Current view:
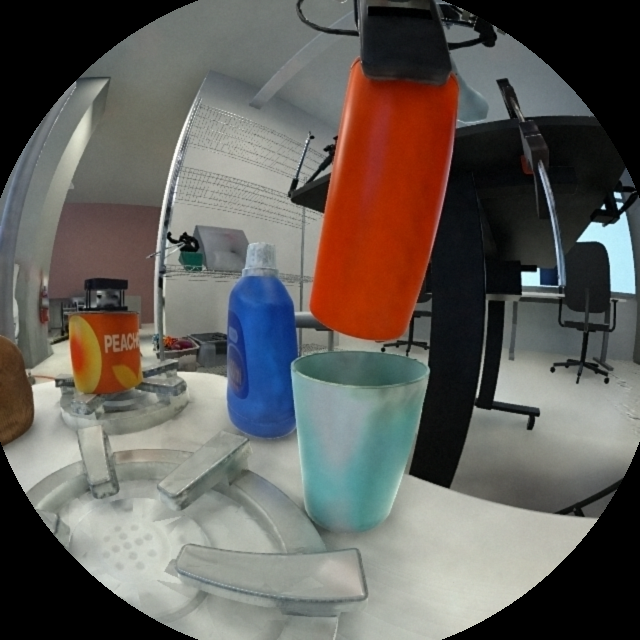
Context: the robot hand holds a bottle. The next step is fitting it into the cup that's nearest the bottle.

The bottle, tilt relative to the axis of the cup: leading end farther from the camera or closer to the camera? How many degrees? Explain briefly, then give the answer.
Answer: If it were straight, the bottle would be seen about 87° from end-on
It's seen about 67° from end-on
Its rear end leans 87 - 67 = 20° closer to the camera, so its leading end points farther from the camera
So: farther, 20 deg
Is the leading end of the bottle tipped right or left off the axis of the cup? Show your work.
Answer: Leading end at (358, 315)
50 mm back along its center line: (391, 166)
If it were straight, that would be at (357, 180)
The difference has a component of 31.4 px right
At about 2.98 px/mm, that's 31.4 / 2.98 = 10.5 mm
Its rear end leans asin(10.5 / 50) = 12° that way, so its leading end points left
So: left
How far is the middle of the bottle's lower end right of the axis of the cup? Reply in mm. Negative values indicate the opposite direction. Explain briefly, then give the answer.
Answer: Leading end at (358, 315), cup at (360, 363)
Gap along the axis ≈ 16.3 mm
Pushed straight in, it lands at (356, 362)
Its miss has a component of 4.0 px left
Scale that way ≈ 2.89 px/mm
Offset = 4.0 / 2.89 = 1.4 mm
So: -1.4
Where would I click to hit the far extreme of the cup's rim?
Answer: (360, 351)
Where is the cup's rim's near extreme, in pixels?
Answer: (360, 386)
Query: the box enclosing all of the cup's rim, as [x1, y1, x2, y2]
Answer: [294, 350, 426, 386]
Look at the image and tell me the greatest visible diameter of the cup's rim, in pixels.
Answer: 132 px
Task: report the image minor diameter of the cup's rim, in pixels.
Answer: 35 px
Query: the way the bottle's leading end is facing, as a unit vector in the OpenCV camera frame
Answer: [-0.17, 0.89, 0.43]
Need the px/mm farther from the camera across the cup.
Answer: 0.7
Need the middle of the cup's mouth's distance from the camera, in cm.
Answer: 8.1 cm
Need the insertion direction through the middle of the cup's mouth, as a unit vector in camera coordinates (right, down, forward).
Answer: [-0.02, 1.00, 0.07]
